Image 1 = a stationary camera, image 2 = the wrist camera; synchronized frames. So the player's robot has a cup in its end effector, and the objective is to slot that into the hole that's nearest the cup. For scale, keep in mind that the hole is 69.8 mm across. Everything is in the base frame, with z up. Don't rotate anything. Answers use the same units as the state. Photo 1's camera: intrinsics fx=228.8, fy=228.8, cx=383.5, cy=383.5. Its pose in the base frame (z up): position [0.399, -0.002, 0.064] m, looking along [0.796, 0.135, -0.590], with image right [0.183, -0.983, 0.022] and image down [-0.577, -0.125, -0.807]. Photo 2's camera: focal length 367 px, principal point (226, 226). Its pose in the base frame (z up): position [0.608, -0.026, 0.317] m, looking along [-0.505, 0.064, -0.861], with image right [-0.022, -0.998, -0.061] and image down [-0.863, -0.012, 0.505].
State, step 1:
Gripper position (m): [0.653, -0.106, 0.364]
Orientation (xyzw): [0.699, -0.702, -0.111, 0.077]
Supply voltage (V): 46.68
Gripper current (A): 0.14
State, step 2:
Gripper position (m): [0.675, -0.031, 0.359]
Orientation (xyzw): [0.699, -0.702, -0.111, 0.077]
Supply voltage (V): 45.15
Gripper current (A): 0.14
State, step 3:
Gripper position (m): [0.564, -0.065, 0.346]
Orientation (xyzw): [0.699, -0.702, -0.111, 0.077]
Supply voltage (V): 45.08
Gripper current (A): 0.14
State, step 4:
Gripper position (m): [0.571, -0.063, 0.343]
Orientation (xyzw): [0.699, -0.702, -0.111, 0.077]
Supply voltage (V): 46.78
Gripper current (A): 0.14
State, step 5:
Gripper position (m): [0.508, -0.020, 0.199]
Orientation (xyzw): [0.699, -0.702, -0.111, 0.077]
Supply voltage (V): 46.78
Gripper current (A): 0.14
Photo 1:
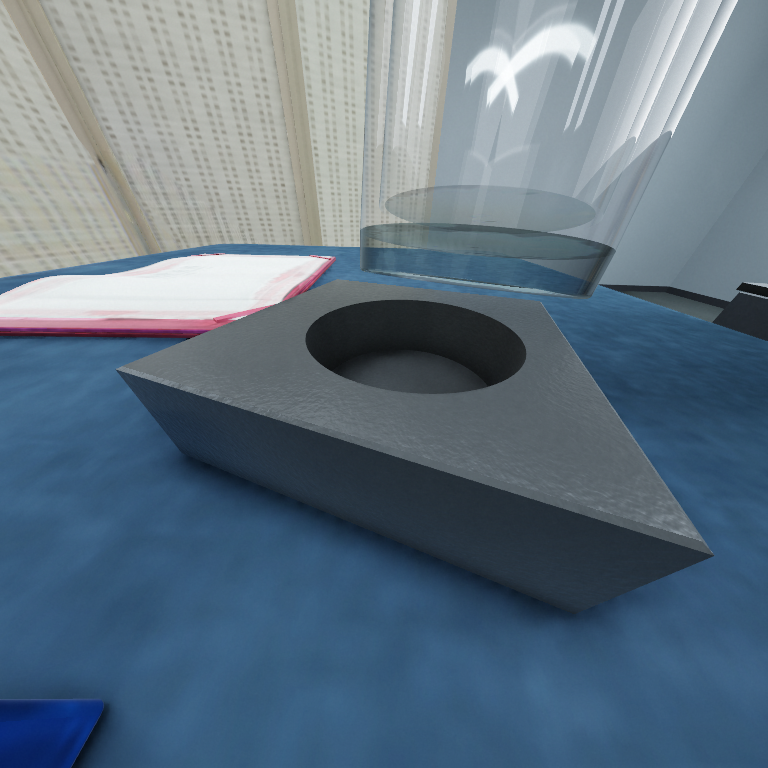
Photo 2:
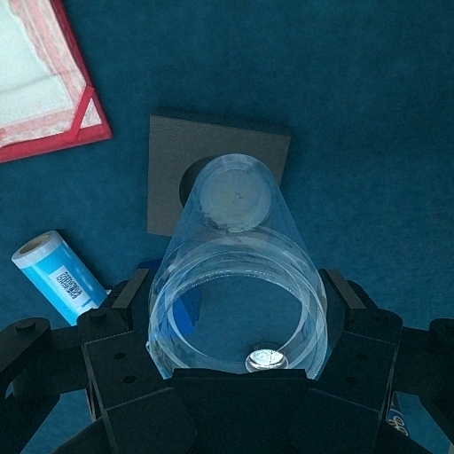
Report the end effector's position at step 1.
[0.653, -0.106, 0.364]
